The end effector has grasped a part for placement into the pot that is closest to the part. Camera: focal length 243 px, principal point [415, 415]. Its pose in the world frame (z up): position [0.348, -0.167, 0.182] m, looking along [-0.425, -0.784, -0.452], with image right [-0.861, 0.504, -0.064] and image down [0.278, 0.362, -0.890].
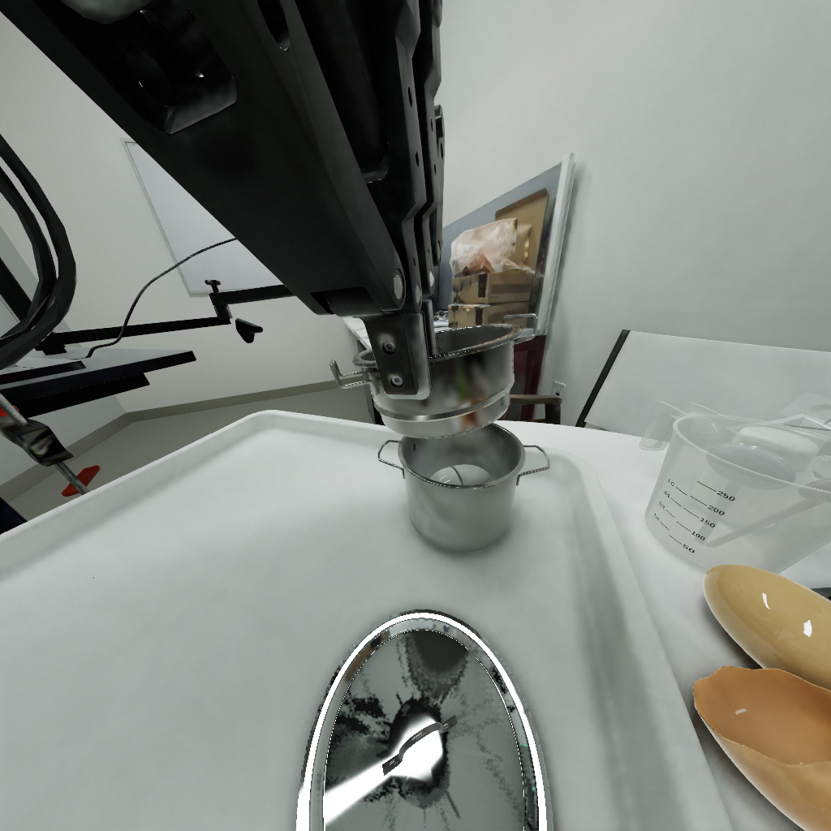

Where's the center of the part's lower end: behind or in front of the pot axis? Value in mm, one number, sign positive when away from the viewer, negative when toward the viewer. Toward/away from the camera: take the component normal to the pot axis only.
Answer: -14.1

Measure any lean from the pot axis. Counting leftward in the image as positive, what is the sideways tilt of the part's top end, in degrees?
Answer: 7°

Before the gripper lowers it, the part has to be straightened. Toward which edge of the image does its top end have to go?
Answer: Right

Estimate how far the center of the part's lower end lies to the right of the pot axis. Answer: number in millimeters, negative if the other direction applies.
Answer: -10.8

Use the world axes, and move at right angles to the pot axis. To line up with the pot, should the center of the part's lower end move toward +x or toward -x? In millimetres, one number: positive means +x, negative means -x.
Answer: -17.2

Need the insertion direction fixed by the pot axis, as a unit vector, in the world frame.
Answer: [0.00, 0.00, -1.00]

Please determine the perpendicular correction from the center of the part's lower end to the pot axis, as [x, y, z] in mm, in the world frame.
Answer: [-17.2, -4.4, 0.0]

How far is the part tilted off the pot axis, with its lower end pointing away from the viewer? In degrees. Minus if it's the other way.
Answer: -2

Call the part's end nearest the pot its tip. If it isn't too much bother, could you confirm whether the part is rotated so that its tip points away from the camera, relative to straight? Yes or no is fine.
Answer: No

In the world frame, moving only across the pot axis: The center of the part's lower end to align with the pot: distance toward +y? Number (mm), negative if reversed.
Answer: -4.4

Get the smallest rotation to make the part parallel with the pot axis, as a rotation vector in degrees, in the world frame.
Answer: [-6, -5, 0]

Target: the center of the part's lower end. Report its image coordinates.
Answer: [444, 409]

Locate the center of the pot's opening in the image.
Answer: [458, 444]

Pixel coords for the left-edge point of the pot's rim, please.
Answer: [402, 443]

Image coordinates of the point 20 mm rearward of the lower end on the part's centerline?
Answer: [439, 380]

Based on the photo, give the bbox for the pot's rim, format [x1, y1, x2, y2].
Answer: [402, 418, 521, 484]

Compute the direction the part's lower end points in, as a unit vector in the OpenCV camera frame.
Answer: [0.19, 0.90, 0.40]

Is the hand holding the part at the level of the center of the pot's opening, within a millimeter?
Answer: No

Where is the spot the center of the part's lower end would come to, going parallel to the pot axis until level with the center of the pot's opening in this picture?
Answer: [444, 454]
